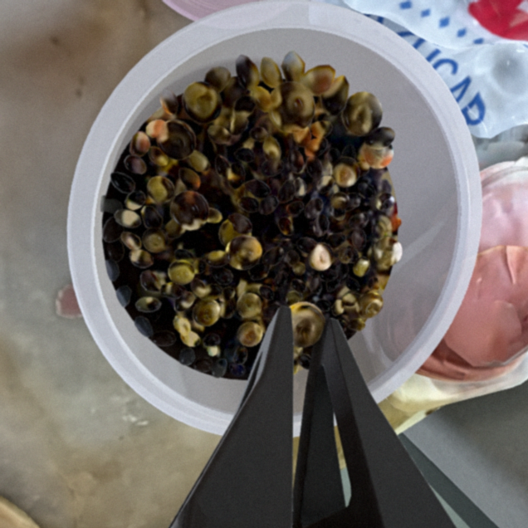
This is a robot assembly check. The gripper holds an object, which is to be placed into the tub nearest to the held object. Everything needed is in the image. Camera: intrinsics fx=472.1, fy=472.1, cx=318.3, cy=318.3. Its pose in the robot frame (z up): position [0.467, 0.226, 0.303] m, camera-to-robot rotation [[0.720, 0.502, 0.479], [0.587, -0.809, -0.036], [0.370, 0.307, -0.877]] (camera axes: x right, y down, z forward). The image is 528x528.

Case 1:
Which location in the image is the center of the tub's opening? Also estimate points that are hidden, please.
(307, 250)
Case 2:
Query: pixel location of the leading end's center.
(299, 321)
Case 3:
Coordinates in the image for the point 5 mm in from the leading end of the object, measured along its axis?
(304, 326)
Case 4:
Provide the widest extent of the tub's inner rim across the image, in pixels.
404 px
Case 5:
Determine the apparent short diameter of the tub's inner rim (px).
369 px
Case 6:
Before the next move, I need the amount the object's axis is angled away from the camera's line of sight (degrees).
29 degrees
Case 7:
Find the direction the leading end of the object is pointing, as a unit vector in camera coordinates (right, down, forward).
[-0.35, -0.36, 0.87]
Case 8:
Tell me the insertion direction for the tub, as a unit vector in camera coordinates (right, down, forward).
[-0.37, -0.31, 0.88]
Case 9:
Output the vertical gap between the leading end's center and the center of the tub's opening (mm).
61.4 mm
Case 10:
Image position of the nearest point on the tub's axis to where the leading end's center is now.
(369, 282)
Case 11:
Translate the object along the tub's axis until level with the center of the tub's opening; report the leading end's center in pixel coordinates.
(253, 278)
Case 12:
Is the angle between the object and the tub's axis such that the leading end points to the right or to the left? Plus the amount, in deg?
right, 1 degree
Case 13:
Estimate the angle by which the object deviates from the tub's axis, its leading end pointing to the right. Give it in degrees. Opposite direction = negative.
1
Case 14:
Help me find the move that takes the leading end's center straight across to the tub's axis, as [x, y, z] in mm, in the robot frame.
[13.1, 24.8, 0.0]
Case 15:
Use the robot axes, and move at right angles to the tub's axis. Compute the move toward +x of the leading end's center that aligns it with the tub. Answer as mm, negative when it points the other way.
13.1
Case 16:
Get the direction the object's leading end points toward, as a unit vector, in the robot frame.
[-0.02, 0.05, -1.00]
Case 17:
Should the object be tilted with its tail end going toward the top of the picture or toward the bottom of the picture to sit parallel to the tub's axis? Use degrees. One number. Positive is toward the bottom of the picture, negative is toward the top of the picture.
-3
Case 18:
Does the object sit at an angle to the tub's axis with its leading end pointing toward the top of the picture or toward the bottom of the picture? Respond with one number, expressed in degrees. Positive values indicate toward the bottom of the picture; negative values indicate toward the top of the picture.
-3
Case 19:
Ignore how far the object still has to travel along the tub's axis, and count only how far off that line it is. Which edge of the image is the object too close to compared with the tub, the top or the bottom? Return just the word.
bottom
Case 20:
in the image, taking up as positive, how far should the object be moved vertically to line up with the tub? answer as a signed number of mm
+10.9 mm
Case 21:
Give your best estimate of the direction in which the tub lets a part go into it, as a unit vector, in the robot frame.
[0.00, 0.00, -1.00]
